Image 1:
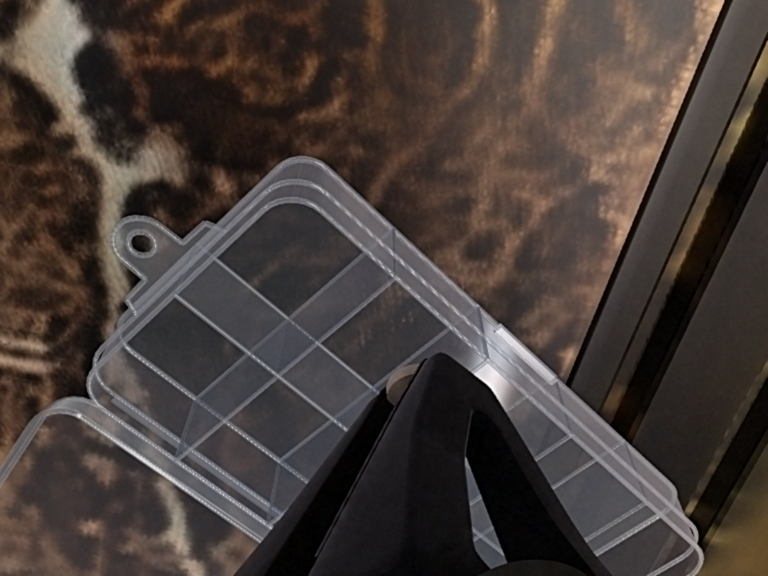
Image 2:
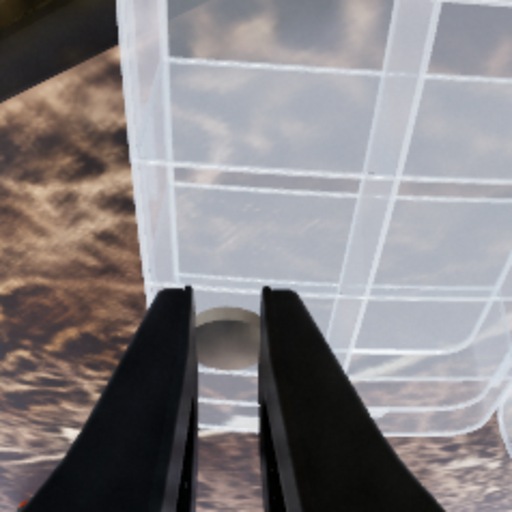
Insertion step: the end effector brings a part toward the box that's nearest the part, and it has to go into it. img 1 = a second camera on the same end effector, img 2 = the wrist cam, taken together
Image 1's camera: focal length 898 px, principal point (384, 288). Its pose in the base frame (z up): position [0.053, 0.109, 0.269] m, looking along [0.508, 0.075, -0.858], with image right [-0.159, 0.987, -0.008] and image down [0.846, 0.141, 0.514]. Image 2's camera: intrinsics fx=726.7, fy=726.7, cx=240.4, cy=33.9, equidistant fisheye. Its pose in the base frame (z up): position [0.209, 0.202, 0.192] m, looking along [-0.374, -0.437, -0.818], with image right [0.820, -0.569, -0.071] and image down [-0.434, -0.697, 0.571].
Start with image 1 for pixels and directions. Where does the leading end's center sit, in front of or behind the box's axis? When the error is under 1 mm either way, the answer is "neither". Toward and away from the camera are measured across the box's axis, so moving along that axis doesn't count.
in front
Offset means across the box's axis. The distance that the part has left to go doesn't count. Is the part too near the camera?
Yes
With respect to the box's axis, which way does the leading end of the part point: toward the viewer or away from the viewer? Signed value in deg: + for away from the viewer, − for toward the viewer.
-8
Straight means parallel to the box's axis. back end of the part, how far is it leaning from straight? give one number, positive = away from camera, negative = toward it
+8°
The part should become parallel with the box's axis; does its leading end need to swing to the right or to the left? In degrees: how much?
right, 2°
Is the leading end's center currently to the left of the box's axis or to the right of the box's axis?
left
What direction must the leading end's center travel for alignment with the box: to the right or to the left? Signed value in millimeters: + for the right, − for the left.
8.9
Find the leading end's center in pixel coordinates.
(418, 382)
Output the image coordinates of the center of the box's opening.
(469, 441)
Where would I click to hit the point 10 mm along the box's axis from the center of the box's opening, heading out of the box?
(473, 477)
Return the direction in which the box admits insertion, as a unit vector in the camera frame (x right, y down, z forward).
[0.01, -0.51, 0.86]
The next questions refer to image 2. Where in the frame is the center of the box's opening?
(261, 237)
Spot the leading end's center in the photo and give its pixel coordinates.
(228, 326)
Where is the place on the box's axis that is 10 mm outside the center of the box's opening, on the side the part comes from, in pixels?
(256, 302)
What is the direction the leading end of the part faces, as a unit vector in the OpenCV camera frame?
[0.00, -0.46, 0.89]
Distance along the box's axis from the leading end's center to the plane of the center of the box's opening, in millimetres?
2.1 mm
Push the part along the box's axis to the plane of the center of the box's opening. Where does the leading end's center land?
(229, 315)
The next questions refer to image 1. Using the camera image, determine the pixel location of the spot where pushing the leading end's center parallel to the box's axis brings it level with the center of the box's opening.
(417, 376)
